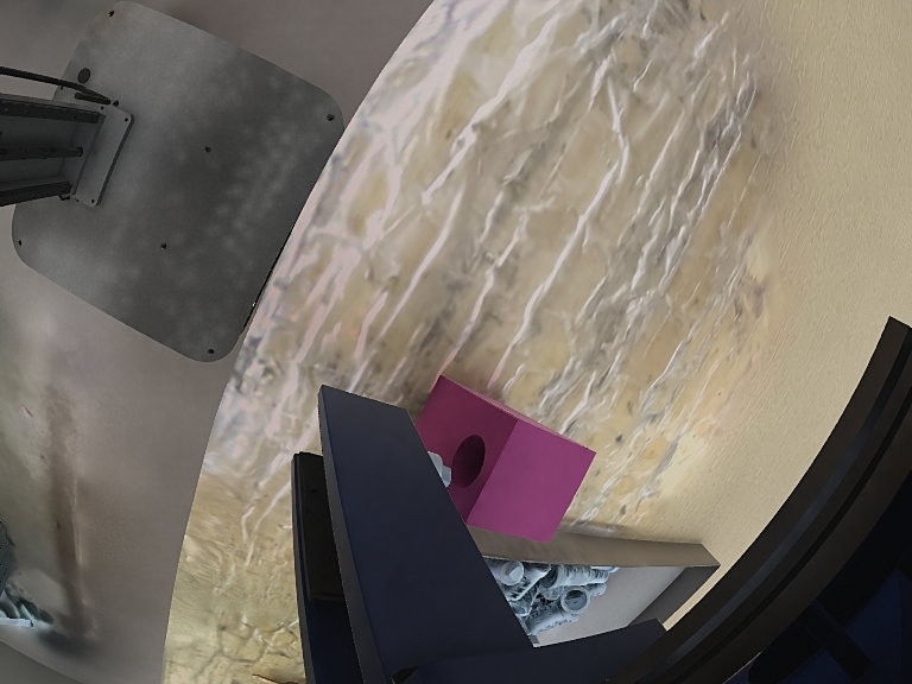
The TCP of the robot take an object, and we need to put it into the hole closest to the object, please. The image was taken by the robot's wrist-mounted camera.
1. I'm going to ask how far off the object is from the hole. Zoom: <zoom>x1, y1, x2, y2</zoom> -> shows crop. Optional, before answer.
<zoom>400, 410, 550, 560</zoom>
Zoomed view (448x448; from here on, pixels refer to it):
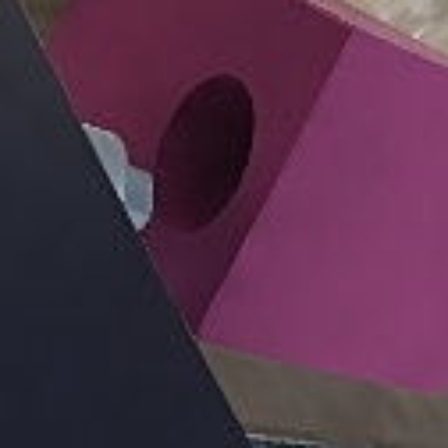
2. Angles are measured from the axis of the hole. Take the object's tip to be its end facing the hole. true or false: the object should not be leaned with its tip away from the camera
false
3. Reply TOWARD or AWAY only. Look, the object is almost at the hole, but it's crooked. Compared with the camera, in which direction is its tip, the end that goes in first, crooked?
TOWARD
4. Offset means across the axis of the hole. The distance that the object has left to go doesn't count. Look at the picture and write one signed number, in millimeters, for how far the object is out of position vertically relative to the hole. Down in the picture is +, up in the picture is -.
+7.8 mm
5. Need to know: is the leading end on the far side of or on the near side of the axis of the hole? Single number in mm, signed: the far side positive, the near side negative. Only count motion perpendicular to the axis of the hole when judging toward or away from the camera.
1.6
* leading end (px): (136, 211)
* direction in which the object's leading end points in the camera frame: [0.88, 0.38, 0.28]
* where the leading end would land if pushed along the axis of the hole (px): (168, 221)
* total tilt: 8°
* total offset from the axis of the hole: 8.0 mm
